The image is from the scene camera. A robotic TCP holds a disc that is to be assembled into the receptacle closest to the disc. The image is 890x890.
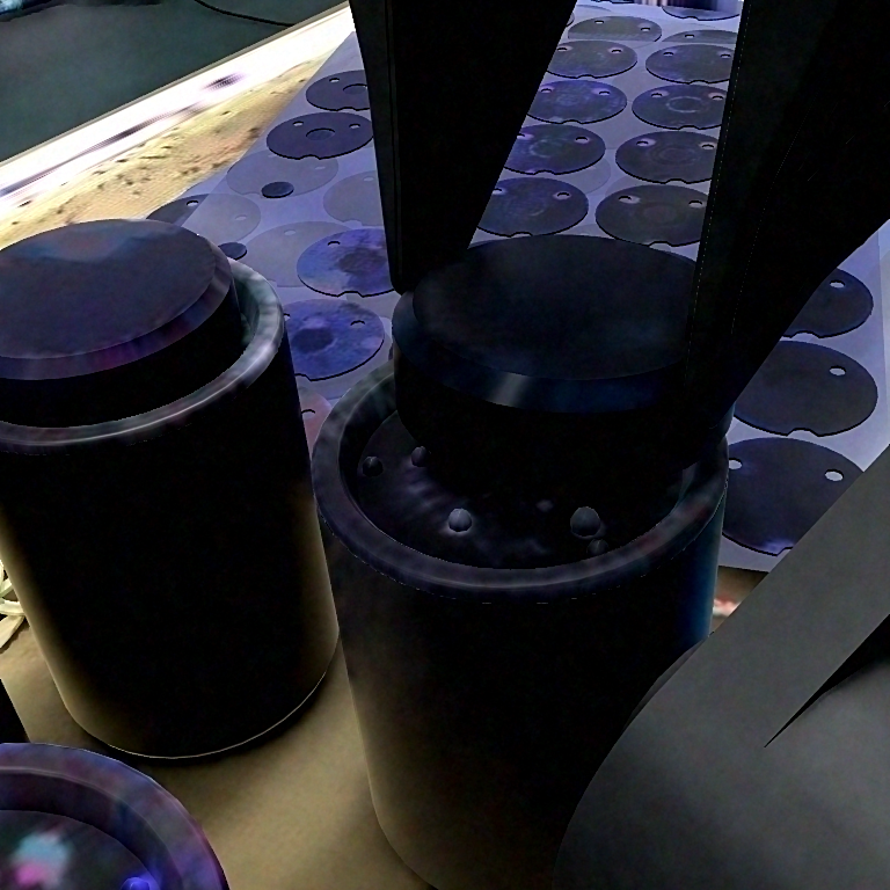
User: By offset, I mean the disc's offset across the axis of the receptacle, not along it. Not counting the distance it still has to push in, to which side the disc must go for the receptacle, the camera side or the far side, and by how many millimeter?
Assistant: To the camera side, 6.2 mm.
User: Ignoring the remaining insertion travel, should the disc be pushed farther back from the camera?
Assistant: No.
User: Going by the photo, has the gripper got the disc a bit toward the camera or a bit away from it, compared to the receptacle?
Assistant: A bit away from the camera, 6.2 mm.
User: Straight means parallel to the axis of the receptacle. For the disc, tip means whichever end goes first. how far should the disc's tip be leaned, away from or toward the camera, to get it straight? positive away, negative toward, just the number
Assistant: +5°
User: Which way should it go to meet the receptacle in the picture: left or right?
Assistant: Left
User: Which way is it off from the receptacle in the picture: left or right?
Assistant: Right
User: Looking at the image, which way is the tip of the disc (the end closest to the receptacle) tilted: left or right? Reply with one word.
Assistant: left
